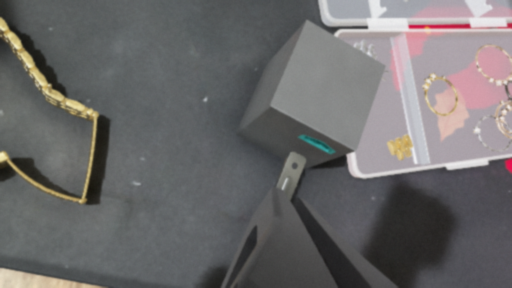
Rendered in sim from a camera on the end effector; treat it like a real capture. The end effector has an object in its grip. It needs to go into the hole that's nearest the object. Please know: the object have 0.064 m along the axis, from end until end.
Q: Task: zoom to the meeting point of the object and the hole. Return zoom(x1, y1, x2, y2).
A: zoom(250, 90, 350, 190)
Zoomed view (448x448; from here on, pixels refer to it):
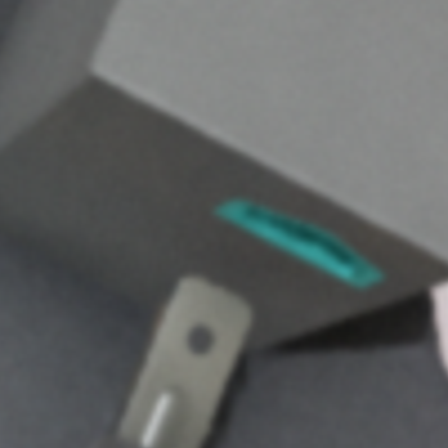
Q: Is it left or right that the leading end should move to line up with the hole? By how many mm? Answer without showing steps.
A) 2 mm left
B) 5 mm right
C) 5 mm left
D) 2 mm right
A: B
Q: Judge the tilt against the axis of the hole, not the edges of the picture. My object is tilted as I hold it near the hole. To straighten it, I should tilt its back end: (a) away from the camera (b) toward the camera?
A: b
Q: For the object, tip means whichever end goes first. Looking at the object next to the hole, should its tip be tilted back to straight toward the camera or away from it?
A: Its tip should be tilted back away from the camera.
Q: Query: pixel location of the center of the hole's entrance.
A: (305, 241)
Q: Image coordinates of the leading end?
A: (217, 287)
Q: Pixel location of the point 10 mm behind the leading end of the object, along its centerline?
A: (167, 412)
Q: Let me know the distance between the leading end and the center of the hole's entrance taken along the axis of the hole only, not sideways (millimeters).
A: 6 mm
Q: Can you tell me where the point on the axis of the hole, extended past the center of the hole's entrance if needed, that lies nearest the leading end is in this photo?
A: (278, 312)
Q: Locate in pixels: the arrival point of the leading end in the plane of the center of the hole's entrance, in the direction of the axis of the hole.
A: (245, 217)
